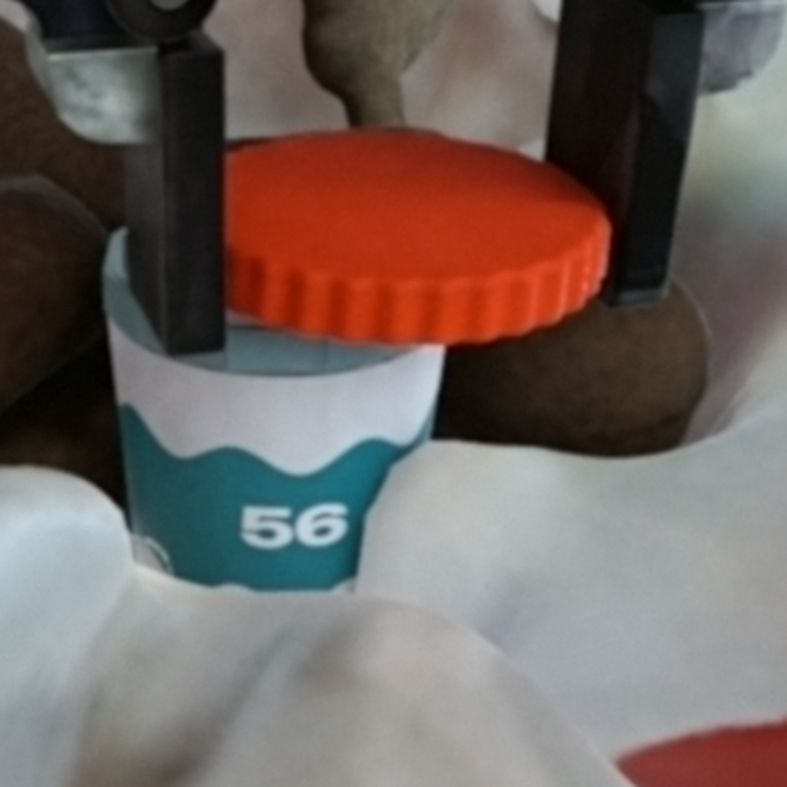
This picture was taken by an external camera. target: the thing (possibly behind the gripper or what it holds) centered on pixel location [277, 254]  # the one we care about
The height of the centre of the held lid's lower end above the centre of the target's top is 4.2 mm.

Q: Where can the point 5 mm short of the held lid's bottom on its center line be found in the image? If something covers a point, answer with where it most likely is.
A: (387, 219)

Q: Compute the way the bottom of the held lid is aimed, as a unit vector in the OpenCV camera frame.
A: [0.02, 0.90, 0.43]

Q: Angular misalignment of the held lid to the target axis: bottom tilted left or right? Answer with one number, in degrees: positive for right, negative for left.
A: -0.5

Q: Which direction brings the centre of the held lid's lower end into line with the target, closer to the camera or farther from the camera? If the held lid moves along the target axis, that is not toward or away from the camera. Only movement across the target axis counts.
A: farther

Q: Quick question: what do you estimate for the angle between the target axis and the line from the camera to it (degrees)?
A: 66.4 degrees

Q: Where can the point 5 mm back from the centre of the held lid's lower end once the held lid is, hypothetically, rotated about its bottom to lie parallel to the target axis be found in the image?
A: (386, 219)

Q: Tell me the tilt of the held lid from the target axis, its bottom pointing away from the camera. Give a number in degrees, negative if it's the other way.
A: -0.8

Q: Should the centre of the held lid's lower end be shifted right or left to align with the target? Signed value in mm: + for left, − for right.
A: 13.5

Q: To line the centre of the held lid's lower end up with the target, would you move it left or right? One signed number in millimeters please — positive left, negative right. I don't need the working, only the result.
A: 13.5

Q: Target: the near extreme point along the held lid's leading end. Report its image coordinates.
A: (388, 349)

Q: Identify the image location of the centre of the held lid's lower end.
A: (384, 256)

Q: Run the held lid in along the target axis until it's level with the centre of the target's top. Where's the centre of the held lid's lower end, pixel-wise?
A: (383, 287)
